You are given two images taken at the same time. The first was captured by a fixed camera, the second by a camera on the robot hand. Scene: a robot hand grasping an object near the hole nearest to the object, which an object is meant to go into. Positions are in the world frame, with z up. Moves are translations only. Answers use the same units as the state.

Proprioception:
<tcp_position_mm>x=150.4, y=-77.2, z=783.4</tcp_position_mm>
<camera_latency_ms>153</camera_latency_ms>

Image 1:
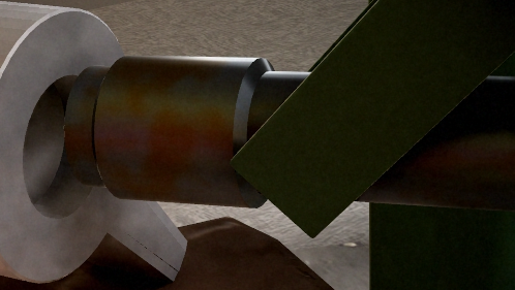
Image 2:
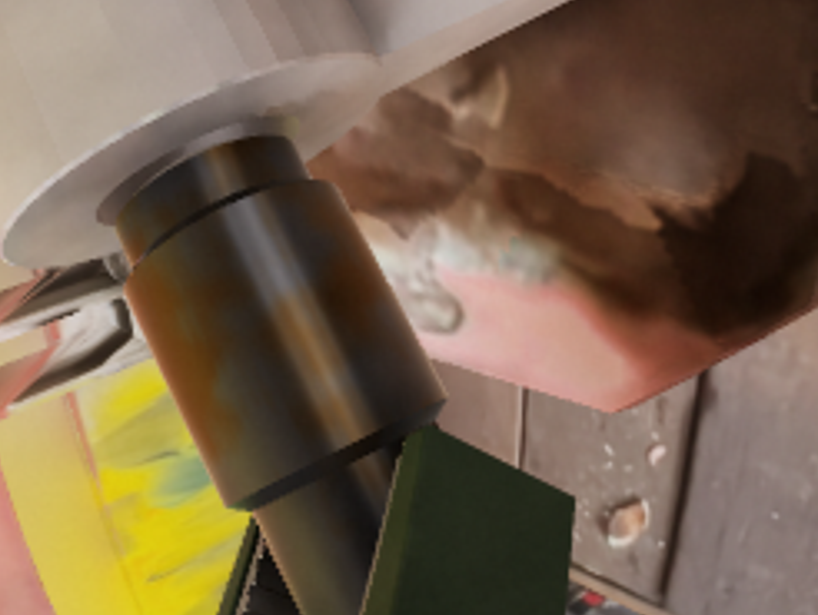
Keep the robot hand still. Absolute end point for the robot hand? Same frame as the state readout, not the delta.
x=150.4, y=-77.2, z=783.4
